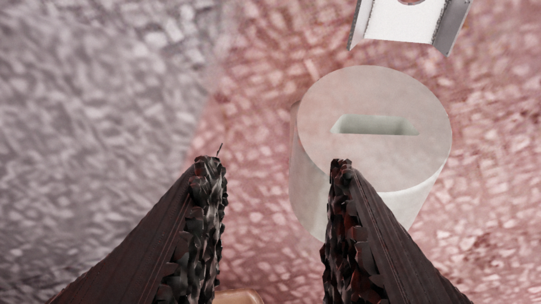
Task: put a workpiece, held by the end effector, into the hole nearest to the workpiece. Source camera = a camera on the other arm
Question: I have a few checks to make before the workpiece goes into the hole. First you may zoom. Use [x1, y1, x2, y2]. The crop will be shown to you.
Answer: [300, 0, 490, 190]
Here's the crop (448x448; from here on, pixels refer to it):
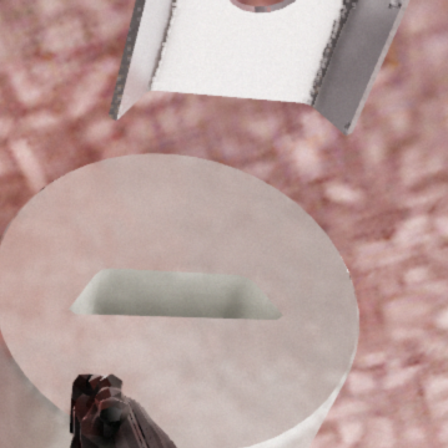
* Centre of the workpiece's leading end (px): (228,108)
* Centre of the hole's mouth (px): (174,293)
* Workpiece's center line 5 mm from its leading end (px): (242,64)
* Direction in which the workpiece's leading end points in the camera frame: [-0.07, 0.60, 0.80]
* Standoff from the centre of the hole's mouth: 29.4 mm
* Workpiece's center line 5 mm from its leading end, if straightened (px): (240,68)
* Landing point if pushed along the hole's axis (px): (171,295)
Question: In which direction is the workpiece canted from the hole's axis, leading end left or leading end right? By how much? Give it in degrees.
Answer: Left, 1.0°
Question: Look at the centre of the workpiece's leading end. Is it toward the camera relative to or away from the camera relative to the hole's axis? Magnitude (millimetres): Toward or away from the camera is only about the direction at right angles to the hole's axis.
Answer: Toward, 0.4 mm
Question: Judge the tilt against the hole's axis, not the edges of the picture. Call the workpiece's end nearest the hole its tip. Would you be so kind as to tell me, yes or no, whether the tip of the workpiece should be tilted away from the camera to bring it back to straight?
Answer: Yes
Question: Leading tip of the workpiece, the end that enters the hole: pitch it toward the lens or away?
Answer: Away
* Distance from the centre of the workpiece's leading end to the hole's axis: 0.5 mm
